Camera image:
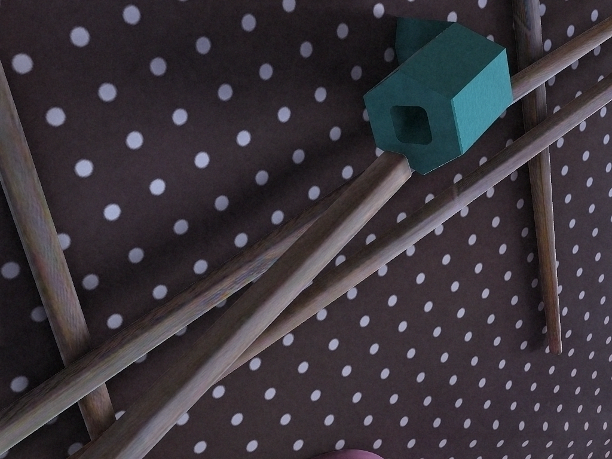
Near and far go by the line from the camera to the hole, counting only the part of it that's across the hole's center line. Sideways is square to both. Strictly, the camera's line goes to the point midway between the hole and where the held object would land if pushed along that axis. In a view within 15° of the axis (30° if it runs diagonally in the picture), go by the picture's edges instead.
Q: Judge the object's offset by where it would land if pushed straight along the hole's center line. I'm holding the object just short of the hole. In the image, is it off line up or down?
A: down

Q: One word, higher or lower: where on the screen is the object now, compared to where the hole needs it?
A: lower

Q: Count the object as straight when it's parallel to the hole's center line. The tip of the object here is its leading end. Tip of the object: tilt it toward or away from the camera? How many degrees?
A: Away, 10°

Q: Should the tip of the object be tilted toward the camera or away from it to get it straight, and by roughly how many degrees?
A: Away from the camera, 10°
